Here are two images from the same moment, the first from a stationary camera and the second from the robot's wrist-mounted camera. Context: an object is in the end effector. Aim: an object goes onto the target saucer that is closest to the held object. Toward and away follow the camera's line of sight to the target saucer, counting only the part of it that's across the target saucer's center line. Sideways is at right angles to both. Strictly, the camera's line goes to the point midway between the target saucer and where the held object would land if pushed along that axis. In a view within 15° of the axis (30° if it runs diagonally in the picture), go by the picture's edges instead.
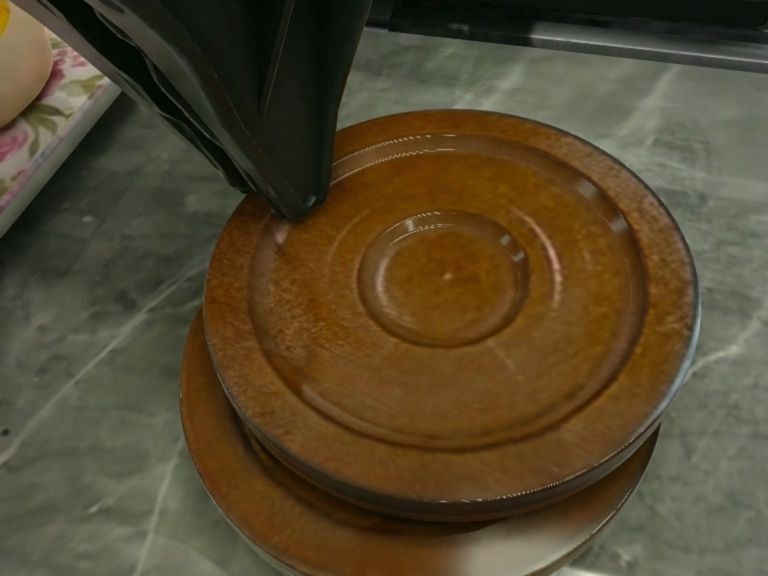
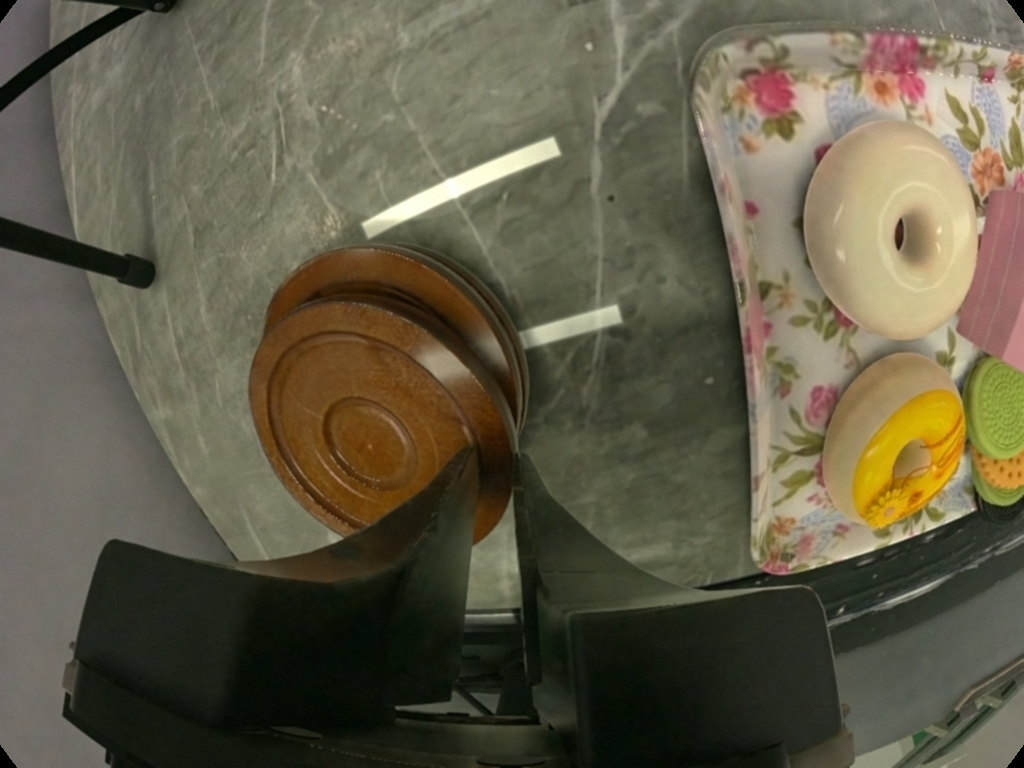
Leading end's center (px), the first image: (444, 296)
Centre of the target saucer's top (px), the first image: (416, 347)
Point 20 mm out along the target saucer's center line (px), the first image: (413, 297)
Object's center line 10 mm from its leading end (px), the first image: (444, 270)
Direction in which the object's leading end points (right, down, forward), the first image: [0.07, 0.60, 0.80]
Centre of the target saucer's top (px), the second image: (370, 398)
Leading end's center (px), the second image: (376, 435)
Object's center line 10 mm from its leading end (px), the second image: (364, 448)
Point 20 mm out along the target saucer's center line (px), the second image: (343, 424)
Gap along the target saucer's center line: 2 mm
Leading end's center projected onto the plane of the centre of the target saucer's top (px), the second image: (379, 431)
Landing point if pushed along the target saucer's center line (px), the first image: (444, 301)
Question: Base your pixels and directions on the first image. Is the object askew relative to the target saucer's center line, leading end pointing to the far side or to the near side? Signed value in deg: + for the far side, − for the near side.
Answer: 0
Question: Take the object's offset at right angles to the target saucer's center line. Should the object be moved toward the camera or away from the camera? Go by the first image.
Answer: toward the camera
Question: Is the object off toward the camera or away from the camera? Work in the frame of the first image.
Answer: away from the camera
